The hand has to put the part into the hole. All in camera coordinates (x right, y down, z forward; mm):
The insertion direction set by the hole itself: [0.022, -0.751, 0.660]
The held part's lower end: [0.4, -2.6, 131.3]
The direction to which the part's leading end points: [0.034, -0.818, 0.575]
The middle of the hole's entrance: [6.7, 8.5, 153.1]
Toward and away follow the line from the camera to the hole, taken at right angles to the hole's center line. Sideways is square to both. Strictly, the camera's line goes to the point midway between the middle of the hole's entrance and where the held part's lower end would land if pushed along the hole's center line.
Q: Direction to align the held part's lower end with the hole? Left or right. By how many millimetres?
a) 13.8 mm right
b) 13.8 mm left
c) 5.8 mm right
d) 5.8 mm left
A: c

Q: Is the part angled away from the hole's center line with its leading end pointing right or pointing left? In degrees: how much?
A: right, 1 deg

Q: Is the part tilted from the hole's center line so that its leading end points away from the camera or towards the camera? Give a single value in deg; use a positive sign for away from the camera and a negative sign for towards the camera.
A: -6

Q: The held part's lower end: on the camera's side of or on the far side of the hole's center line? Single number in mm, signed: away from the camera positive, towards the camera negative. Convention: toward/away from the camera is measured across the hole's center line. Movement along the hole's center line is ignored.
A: -23.8
